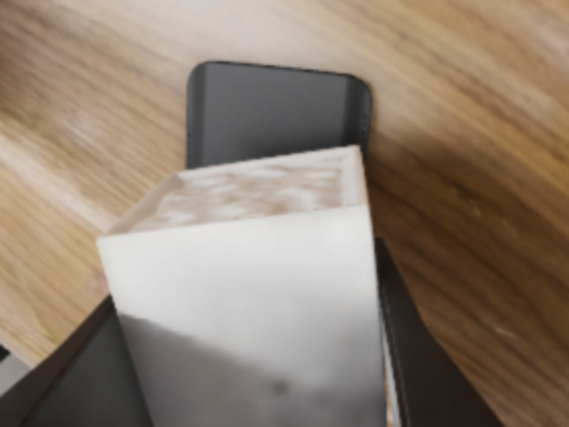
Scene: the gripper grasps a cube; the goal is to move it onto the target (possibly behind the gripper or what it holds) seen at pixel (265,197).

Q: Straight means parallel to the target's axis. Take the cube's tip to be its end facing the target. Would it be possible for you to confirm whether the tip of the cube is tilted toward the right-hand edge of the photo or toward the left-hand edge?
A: It is tilted toward the left-hand edge.
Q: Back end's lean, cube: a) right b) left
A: a
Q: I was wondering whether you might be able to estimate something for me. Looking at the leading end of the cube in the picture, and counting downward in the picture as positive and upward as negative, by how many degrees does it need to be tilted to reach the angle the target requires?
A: -2°
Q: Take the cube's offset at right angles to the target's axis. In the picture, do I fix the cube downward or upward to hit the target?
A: Fix it upward in the picture.
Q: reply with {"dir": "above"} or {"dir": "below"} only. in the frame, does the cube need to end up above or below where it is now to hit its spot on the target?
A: {"dir": "above"}
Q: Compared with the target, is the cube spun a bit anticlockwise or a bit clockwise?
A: anticlockwise
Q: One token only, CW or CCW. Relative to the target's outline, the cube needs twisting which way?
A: CW
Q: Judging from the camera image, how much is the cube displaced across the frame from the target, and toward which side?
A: 13 mm toward the right
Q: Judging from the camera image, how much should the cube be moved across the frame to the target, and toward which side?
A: 13 mm toward the left
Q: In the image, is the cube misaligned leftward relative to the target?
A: No
